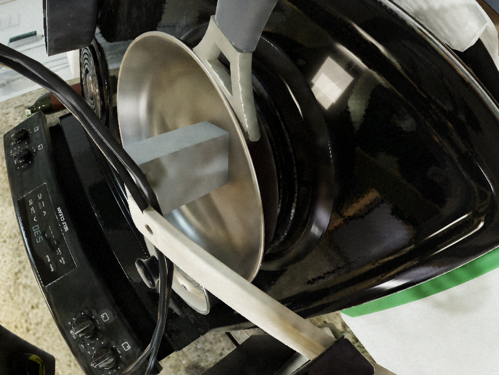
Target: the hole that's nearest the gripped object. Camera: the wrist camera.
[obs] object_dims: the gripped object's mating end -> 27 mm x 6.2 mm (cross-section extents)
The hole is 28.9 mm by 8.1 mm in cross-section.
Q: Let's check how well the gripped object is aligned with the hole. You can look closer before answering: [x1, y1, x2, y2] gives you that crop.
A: [90, 120, 300, 330]
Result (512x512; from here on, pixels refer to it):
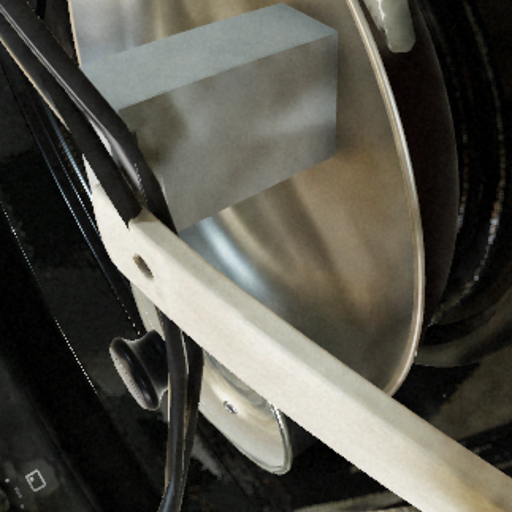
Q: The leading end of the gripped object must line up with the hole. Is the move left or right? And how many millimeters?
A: right, 15.0 mm
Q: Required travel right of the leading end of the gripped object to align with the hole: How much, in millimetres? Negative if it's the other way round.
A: 15.0
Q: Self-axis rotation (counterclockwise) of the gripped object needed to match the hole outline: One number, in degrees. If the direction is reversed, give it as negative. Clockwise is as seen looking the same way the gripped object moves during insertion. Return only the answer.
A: -1.0
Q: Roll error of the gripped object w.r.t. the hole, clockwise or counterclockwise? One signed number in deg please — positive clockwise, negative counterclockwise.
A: -1.0
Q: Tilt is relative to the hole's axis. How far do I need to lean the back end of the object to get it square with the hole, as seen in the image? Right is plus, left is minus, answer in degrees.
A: -6.3°
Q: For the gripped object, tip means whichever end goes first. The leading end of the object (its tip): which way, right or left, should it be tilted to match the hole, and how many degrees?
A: Right, 6.3°
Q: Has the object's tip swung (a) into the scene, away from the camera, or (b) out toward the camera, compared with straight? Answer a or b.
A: b
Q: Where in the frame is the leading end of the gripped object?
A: (104, 214)
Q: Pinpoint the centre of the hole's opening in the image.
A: (147, 175)
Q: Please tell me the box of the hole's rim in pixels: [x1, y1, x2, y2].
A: [124, 122, 168, 224]
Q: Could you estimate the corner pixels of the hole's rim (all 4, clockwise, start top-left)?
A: (124, 133), (153, 122), (168, 212), (143, 224)
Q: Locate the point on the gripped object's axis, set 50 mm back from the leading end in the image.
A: (237, 333)
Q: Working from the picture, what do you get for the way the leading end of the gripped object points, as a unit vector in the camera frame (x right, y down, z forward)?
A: [-0.79, -0.45, 0.41]
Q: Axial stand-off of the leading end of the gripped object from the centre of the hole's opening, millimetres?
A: 1.2 mm
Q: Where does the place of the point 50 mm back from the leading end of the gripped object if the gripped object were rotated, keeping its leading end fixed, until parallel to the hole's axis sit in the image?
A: (208, 341)
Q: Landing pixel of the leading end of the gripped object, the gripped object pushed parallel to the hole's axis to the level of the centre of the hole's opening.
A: (102, 212)
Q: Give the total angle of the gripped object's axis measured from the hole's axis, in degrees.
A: 9.2 degrees
